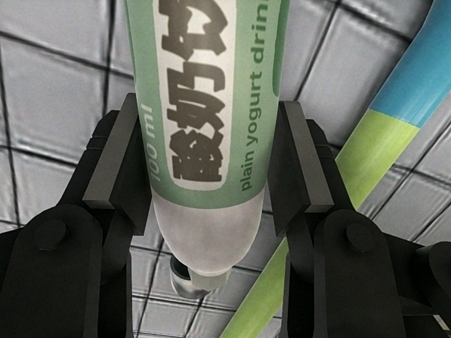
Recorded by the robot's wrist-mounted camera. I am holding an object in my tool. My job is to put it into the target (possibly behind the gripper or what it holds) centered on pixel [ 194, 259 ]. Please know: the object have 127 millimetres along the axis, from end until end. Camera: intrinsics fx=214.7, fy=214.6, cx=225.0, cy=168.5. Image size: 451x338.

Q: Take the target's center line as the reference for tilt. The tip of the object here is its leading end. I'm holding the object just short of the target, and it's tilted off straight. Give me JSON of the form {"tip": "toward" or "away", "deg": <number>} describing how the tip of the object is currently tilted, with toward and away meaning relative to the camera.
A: {"tip": "away", "deg": 4}

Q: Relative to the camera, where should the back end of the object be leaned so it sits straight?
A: Away from the camera

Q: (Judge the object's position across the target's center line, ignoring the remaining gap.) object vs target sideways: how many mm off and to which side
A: 7.4 mm, right

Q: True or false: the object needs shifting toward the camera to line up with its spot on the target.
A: False

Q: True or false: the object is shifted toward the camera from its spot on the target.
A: True
